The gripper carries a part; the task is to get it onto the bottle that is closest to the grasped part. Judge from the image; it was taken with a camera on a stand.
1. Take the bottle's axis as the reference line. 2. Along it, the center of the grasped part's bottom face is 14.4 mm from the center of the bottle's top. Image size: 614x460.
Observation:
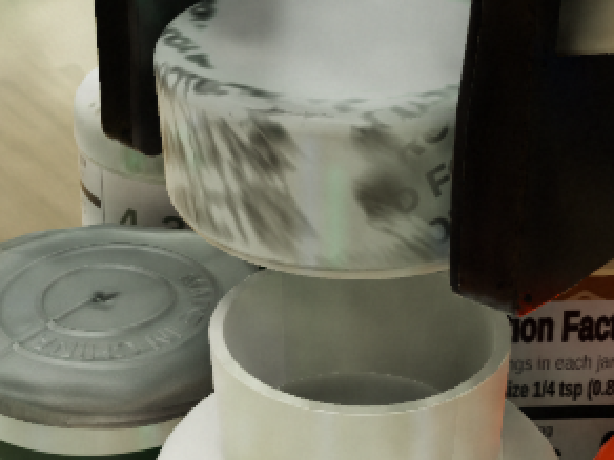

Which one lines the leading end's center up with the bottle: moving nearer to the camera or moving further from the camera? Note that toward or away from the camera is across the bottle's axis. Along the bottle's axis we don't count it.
nearer
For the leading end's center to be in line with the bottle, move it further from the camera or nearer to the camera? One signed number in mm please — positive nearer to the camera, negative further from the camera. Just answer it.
+2.8
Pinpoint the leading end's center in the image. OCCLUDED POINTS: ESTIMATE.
[356, 189]
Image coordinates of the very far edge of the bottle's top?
[359, 250]
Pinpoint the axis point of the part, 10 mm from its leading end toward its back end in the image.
[355, 99]
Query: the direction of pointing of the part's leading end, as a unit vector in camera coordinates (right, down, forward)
[0.04, 0.90, 0.43]
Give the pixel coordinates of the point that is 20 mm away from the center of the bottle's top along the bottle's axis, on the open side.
[360, 151]
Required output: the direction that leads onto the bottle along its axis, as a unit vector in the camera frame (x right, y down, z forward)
[0.03, 0.91, 0.41]
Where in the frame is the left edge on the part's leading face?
[169, 189]
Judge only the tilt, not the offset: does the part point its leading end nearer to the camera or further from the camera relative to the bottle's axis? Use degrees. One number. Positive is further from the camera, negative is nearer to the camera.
+1
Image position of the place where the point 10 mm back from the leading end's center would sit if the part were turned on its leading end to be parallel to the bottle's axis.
[356, 98]
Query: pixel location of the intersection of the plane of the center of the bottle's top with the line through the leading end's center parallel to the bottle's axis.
[355, 310]
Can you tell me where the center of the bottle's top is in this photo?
[359, 324]
